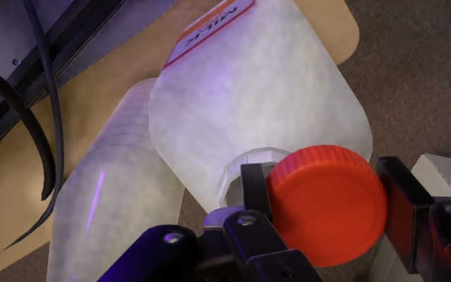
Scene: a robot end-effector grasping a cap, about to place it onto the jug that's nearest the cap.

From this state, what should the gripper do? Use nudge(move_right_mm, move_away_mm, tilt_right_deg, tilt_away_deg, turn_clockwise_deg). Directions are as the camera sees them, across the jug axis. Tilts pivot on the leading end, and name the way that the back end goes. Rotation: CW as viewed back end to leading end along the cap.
nudge(-18.0, 2.3, -2, 0, 0)
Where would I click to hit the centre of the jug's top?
x=267, y=205
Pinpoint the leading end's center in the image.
x=319, y=196
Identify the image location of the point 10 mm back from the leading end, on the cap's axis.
x=324, y=212
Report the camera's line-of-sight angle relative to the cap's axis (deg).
32
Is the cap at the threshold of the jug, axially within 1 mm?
No
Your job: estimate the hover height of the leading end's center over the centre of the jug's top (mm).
5
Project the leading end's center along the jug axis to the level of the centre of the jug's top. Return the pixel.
x=317, y=190
